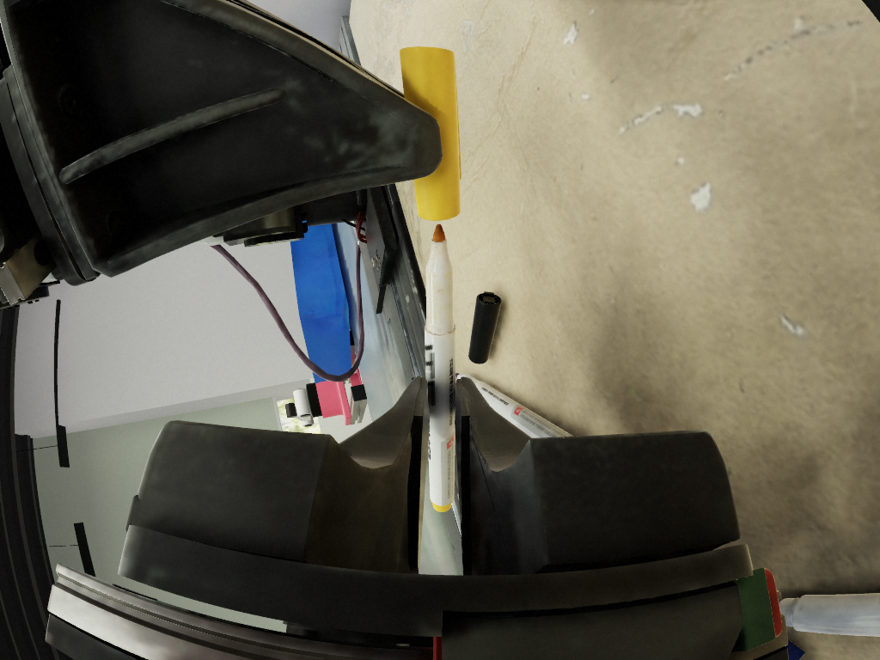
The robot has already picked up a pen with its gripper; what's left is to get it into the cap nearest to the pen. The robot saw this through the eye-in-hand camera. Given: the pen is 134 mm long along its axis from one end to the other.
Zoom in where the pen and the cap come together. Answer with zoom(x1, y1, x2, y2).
zoom(350, 180, 530, 360)
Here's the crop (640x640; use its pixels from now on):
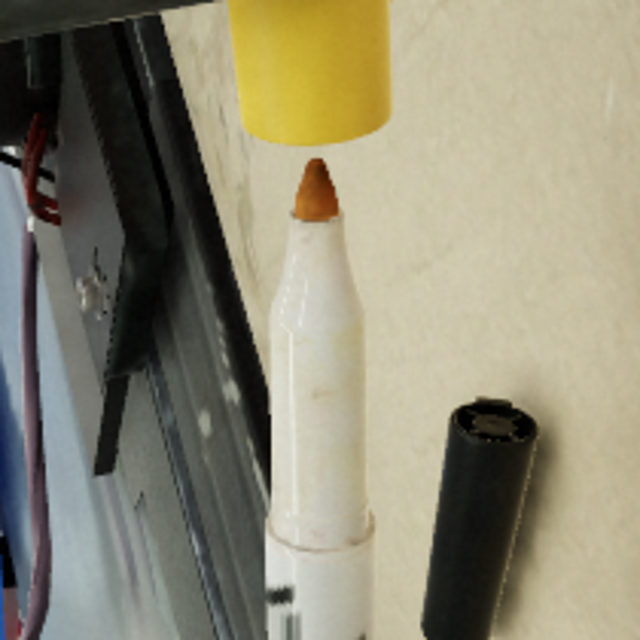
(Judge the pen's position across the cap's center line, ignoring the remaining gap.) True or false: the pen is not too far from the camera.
False
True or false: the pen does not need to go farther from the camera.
True
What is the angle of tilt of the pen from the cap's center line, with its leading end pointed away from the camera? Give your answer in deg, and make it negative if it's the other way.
5
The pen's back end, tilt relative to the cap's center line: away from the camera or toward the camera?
Toward
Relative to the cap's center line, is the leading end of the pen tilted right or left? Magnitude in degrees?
Right, 4 degrees
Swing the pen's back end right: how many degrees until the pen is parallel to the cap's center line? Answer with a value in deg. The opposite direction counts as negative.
4
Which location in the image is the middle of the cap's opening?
[317, 116]
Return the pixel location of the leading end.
[316, 158]
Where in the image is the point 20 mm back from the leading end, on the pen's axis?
[319, 384]
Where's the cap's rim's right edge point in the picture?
[383, 111]
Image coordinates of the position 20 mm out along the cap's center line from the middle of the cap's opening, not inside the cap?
[335, 352]
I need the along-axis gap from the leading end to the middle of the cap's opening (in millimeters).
7 mm
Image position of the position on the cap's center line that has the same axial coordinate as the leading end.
[323, 202]
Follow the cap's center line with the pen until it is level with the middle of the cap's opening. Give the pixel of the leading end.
[309, 77]
